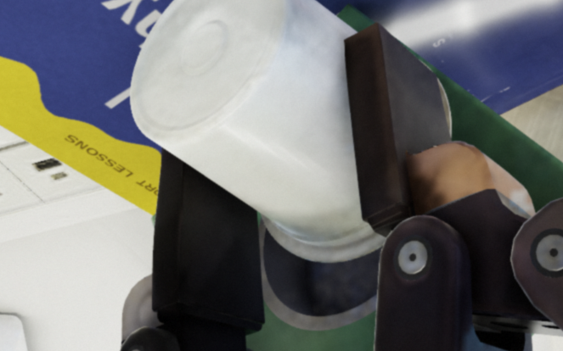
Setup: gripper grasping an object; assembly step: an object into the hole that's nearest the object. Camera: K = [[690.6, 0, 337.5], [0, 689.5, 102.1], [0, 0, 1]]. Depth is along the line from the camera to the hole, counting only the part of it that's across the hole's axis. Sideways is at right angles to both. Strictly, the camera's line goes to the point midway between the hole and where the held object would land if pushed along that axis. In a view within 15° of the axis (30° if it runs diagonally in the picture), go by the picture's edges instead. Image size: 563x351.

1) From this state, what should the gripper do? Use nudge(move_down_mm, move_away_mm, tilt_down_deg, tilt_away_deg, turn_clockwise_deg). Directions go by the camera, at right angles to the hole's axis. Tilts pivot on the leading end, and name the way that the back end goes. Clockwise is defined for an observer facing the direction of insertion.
nudge(10.9, 4.4, -2, 9, 0)
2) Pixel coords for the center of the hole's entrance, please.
(344, 208)
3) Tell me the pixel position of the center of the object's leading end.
(346, 149)
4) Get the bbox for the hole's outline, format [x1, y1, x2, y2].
[263, 114, 437, 316]
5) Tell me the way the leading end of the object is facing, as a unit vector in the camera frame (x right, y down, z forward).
[0.56, 0.45, 0.70]
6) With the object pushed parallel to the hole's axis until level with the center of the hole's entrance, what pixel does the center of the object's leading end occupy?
(382, 178)
